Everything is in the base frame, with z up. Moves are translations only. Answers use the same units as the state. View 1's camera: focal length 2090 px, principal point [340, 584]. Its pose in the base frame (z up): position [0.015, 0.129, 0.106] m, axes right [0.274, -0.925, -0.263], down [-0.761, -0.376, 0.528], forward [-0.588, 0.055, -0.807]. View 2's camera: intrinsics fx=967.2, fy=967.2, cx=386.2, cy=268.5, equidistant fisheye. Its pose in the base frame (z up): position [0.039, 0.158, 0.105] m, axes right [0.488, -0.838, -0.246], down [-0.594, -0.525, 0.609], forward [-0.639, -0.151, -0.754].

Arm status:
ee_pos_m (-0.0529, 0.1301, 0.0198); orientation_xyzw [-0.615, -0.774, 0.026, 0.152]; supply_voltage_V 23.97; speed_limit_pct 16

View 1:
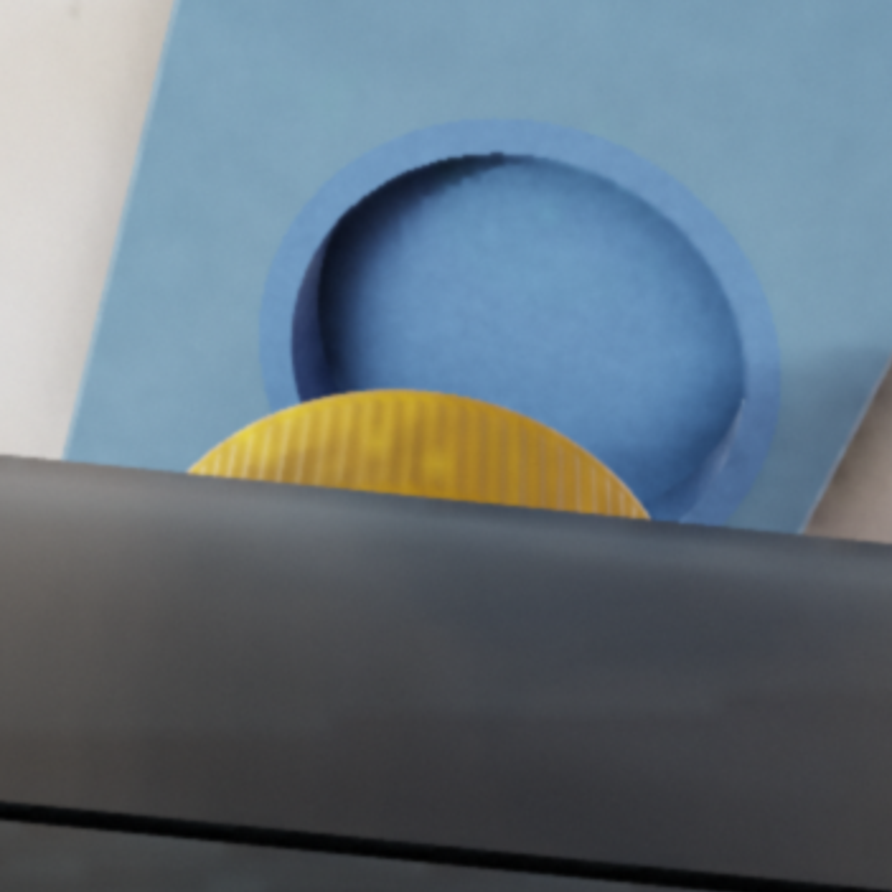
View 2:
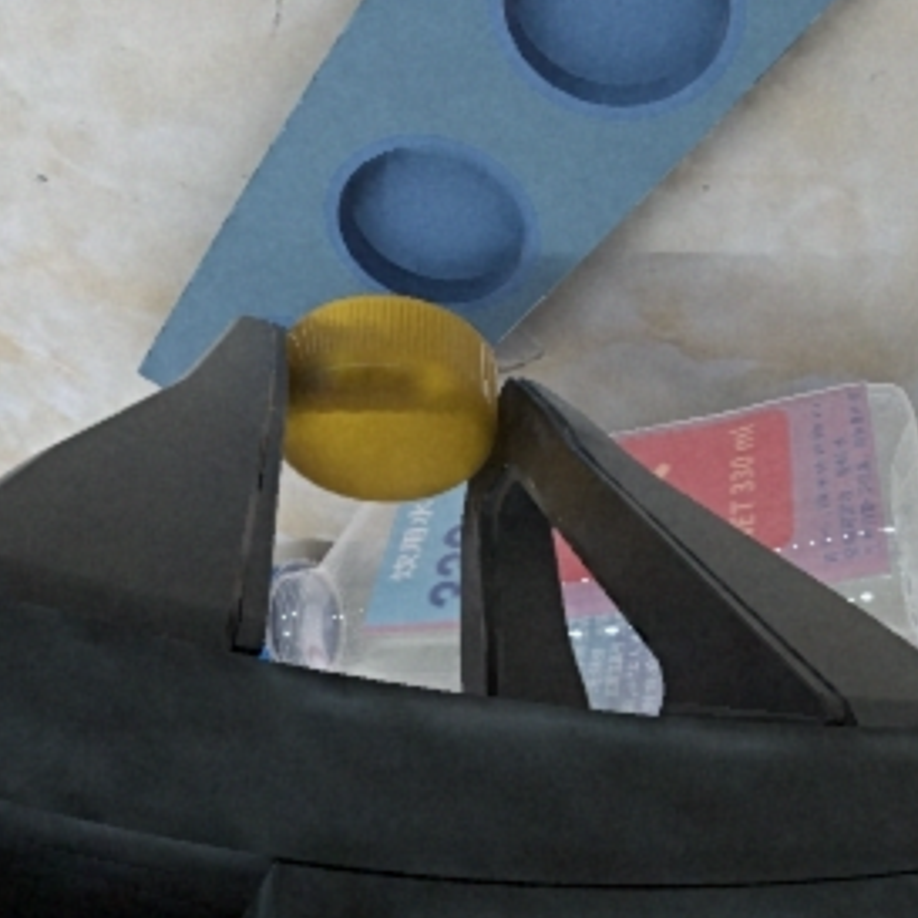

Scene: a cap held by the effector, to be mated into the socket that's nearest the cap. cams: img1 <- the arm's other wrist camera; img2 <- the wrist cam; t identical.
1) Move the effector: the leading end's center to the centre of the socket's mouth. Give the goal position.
(-0.0557, 0.1306, -0.0166)
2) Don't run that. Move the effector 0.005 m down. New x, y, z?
(-0.0529, 0.1301, 0.0148)
